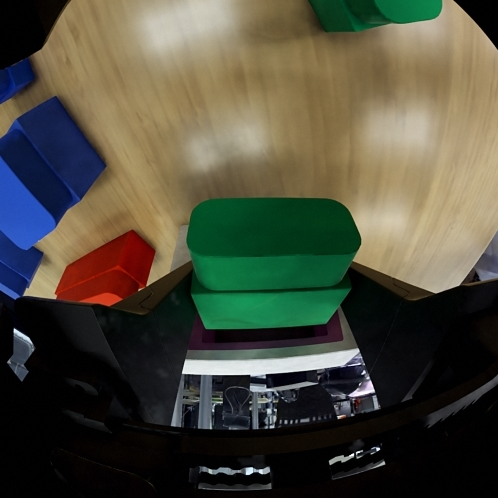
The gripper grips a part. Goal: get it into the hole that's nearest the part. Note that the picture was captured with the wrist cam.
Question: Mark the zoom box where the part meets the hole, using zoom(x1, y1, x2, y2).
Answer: zoom(140, 180, 350, 390)
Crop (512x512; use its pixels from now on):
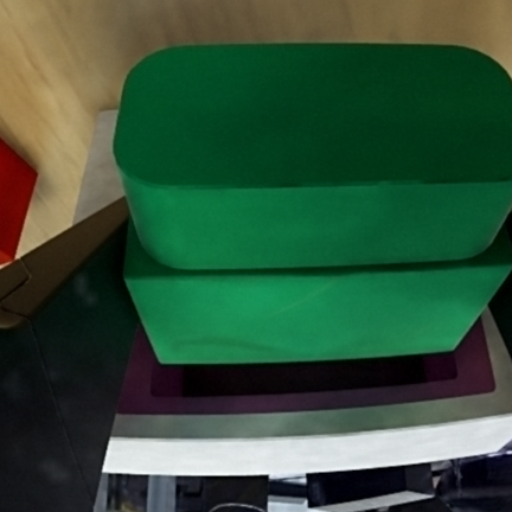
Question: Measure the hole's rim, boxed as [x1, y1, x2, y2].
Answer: [149, 245, 458, 396]
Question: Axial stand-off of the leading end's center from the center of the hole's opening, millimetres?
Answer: 5.3 mm
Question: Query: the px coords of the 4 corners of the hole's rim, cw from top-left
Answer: [160, 262], [432, 245], [458, 378], [149, 396]
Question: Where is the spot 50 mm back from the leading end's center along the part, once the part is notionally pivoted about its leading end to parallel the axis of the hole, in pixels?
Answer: [298, 136]
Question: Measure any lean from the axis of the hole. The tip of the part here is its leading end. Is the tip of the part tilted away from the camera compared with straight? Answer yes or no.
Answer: yes
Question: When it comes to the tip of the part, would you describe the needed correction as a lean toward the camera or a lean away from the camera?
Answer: Toward
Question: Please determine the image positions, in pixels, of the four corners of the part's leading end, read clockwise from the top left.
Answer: [166, 237], [430, 230], [455, 350], [158, 364]
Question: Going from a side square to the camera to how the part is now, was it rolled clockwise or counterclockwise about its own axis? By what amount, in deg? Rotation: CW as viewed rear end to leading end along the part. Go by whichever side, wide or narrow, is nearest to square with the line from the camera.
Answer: Counterclockwise, 11 deg
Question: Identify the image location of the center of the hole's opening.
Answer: [300, 320]
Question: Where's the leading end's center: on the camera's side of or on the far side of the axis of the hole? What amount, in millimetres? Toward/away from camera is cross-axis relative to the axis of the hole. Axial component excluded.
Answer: Far side, 3.6 mm
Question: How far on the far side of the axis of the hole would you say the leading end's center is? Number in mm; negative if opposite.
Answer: 3.6
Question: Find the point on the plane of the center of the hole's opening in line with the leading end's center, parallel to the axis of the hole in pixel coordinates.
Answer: [305, 305]
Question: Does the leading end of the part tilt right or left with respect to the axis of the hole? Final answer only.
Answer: Left
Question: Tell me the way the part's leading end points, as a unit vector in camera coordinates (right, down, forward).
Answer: [-0.01, 0.63, 0.78]
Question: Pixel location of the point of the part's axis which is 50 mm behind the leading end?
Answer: [326, 143]
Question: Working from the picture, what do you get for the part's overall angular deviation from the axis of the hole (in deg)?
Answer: 5 deg
